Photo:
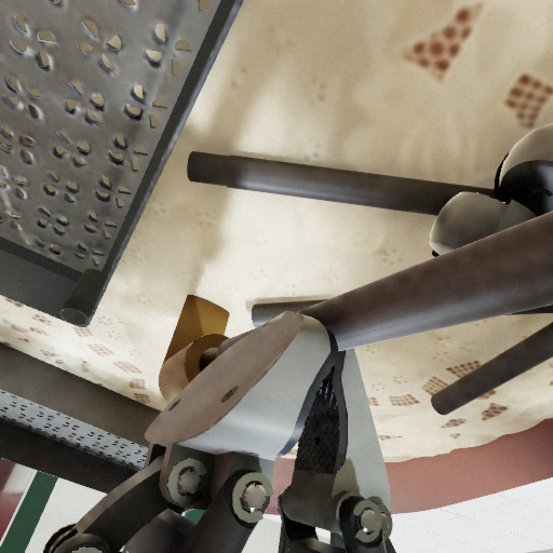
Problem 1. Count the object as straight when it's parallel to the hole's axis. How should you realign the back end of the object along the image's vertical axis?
Tilt it up
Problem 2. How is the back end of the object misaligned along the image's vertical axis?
Tilted down
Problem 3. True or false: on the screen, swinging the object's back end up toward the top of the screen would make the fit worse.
False
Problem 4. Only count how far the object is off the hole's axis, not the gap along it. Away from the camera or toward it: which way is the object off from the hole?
toward
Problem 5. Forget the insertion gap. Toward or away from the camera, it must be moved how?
Away from the camera
